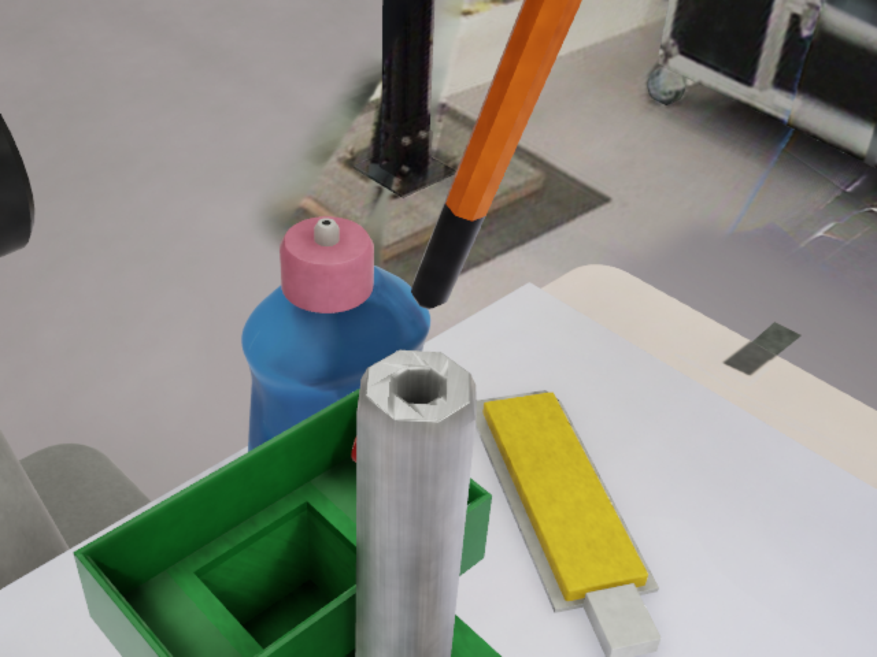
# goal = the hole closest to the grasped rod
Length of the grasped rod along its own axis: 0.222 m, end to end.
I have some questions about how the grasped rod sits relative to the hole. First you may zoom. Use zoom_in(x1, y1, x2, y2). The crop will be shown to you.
zoom_in(260, 160, 570, 470)
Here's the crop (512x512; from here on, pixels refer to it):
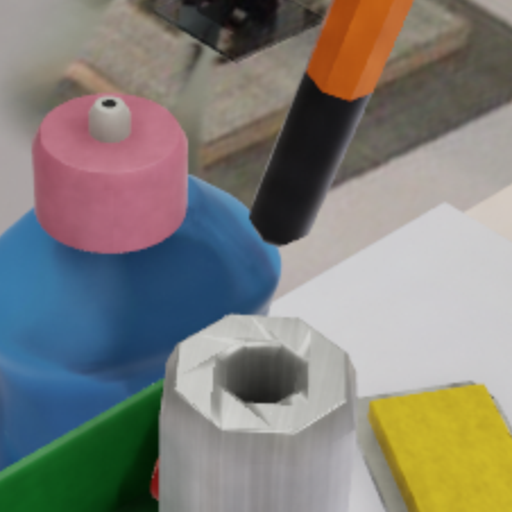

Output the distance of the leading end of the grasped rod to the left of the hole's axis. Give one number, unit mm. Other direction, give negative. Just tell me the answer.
-0.6

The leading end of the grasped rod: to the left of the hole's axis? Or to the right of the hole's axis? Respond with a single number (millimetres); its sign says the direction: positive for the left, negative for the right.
-0.6

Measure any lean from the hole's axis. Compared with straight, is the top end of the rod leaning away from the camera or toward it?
Toward

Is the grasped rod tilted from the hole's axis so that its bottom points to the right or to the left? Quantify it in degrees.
Left, 12.1 degrees

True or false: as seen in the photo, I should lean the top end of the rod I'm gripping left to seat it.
True

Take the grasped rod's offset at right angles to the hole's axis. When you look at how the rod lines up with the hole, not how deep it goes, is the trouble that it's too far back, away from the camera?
No

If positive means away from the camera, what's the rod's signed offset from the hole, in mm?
-0.7 mm

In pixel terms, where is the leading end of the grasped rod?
[274, 232]

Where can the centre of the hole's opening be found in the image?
[261, 370]

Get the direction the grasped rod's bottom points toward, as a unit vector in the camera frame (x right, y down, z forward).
[-0.25, 0.56, 0.79]

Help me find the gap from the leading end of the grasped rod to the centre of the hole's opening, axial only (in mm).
22.0 mm

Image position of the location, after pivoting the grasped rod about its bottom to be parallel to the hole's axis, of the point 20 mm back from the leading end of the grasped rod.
[283, 83]

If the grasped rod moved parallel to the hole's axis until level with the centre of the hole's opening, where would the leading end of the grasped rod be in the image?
[266, 374]
